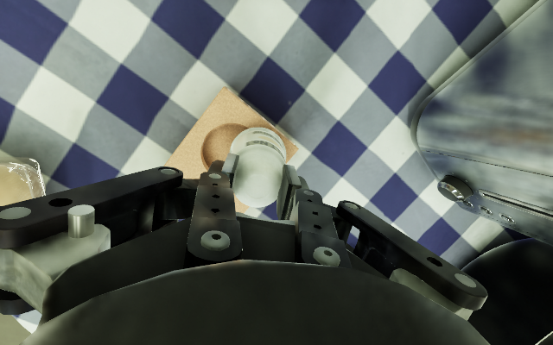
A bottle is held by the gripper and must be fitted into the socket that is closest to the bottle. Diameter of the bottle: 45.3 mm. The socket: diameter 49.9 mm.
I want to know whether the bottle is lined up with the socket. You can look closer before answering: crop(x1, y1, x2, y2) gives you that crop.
crop(120, 60, 320, 260)
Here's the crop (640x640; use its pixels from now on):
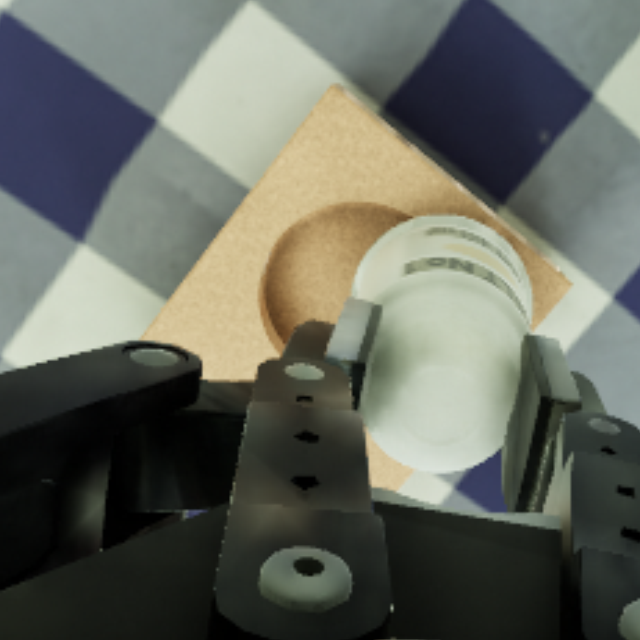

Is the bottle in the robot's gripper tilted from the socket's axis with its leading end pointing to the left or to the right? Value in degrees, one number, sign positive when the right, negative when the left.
4

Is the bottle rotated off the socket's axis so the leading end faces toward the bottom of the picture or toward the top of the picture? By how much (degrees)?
down, 1°

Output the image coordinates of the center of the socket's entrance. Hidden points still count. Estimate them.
[360, 301]

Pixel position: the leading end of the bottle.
[442, 304]

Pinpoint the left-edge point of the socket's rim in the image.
[258, 304]

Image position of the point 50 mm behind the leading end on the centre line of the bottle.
[441, 366]

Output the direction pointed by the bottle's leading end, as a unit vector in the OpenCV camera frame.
[-0.06, -0.31, 0.95]

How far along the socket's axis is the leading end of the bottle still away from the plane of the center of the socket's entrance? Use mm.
Hard to tell when looking along the axis: probably 0 to 7 mm. A look from the side would settle it.

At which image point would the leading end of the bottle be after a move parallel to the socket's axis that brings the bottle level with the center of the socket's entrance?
[441, 301]

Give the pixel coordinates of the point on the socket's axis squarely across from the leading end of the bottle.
[360, 304]

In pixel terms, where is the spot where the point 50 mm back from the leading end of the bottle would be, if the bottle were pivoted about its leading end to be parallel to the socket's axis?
[459, 369]
